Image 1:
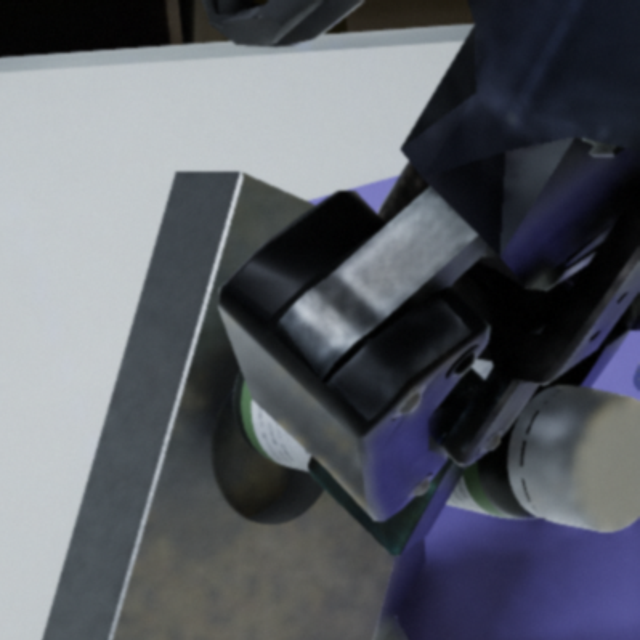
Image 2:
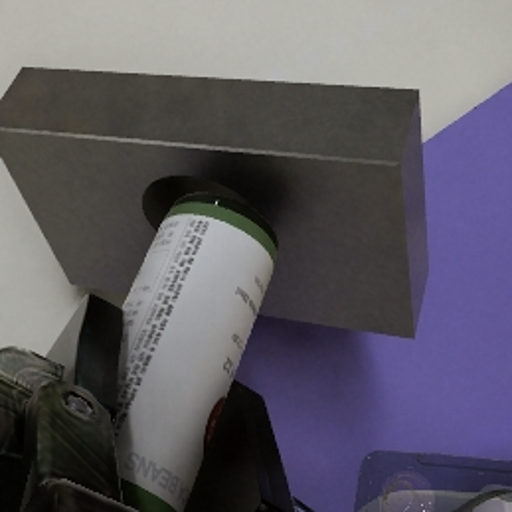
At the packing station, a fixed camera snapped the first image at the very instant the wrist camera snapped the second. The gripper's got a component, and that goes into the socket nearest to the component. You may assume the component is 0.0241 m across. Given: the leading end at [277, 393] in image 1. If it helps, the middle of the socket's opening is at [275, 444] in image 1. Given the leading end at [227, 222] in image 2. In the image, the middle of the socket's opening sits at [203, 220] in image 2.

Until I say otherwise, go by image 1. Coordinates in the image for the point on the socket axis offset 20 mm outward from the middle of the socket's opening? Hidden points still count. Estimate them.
[347, 454]
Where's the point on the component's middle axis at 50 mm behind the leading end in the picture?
[483, 436]
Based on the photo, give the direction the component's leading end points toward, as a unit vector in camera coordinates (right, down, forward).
[-0.62, -0.14, 0.78]
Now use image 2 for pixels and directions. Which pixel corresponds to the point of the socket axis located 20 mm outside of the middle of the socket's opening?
[171, 296]
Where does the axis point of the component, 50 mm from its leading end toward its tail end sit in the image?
[130, 454]
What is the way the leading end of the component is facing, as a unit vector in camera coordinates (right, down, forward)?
[0.35, -0.79, 0.51]
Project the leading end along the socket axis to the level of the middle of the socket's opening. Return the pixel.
[233, 206]
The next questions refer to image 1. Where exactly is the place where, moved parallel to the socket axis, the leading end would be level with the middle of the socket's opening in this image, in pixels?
[262, 391]
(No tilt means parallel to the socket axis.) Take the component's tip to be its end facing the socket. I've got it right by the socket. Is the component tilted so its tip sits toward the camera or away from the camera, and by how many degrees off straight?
Tip toward the camera, 4°
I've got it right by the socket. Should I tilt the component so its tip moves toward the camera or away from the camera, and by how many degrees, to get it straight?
Tip away from the camera, 4°
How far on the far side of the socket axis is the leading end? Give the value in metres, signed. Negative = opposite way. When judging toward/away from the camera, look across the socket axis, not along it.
-0.0042
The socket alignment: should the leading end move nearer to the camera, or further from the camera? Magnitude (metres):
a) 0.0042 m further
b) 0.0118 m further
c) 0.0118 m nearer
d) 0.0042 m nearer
a
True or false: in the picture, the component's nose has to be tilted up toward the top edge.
False
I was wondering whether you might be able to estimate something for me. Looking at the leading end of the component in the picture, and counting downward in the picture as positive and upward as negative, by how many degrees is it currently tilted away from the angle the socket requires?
-4°
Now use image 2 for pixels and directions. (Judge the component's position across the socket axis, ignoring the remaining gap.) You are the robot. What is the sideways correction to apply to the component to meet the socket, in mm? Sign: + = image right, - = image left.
-4.7 mm
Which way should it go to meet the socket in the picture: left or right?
Left
